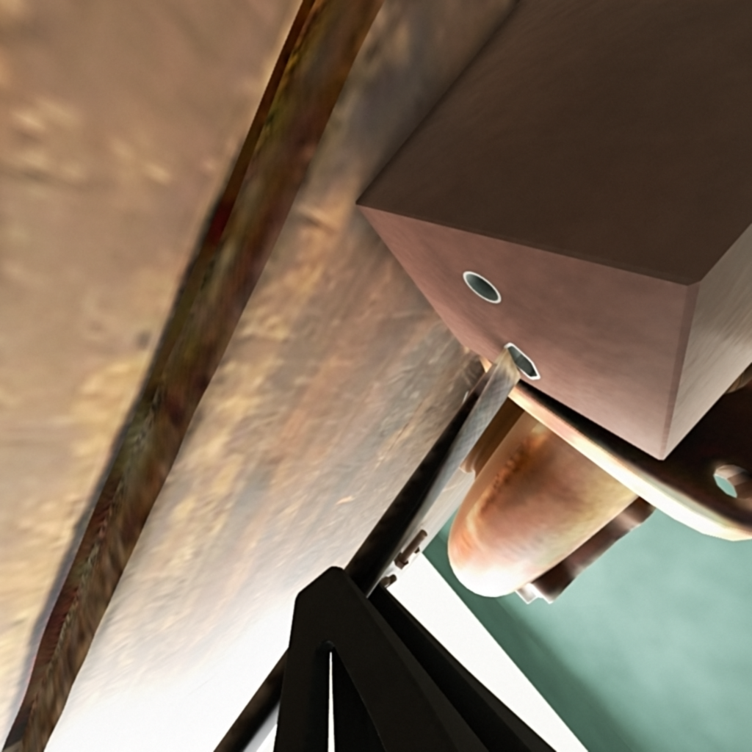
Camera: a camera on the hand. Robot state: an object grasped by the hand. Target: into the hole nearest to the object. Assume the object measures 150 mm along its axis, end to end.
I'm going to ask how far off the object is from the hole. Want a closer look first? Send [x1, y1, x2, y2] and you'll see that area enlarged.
[360, 290, 580, 510]
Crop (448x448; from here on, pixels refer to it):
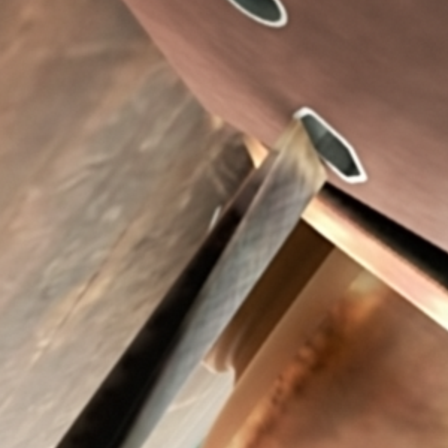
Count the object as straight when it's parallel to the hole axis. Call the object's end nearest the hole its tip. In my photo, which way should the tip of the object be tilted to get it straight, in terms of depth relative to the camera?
Toward the camera
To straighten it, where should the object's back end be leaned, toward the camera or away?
It should be leaned away from the camera.
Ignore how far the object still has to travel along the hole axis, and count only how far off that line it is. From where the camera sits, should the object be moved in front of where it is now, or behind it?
in front
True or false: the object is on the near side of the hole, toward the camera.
False
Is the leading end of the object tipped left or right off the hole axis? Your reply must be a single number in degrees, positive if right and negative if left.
-4.9
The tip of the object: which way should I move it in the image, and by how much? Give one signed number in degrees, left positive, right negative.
-4.9°
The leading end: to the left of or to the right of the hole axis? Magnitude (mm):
1.7 mm left
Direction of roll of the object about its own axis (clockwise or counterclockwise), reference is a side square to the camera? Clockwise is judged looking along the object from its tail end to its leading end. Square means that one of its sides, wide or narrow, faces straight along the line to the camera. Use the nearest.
counterclockwise
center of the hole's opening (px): (329, 147)
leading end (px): (311, 149)
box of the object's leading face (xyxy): [291, 116, 329, 178]
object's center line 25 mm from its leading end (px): (210, 290)
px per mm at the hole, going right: 7.6
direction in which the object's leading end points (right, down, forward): [0.60, -0.79, 0.09]
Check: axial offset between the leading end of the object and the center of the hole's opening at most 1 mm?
yes
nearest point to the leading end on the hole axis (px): (325, 152)
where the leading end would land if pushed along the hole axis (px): (315, 144)
